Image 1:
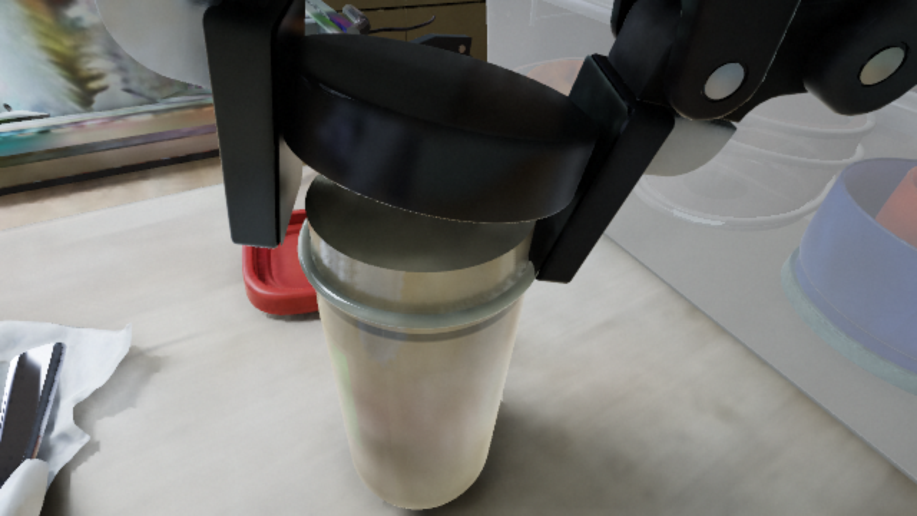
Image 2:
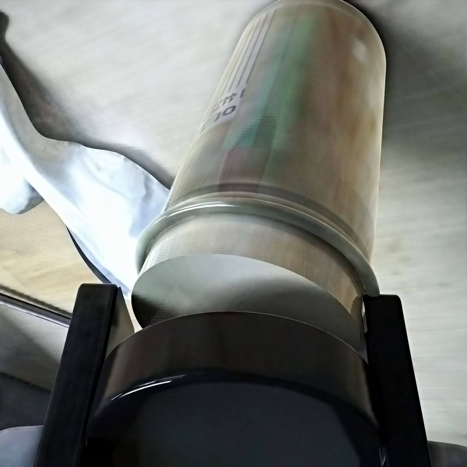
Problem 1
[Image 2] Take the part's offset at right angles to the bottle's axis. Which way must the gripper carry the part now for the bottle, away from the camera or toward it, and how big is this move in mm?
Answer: Toward the camera, 3.2 mm.
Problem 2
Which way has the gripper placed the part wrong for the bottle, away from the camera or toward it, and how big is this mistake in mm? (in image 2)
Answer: Away from the camera, 3.2 mm.
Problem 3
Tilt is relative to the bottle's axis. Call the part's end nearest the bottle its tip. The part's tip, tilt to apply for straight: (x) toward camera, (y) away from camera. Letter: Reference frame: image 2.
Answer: x
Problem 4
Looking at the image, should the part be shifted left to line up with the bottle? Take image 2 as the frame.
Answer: Yes
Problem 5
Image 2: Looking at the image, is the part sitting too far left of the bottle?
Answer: No
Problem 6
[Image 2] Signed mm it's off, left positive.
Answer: -2.1 mm
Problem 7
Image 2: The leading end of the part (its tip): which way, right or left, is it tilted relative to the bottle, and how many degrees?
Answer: Left, 10.0°
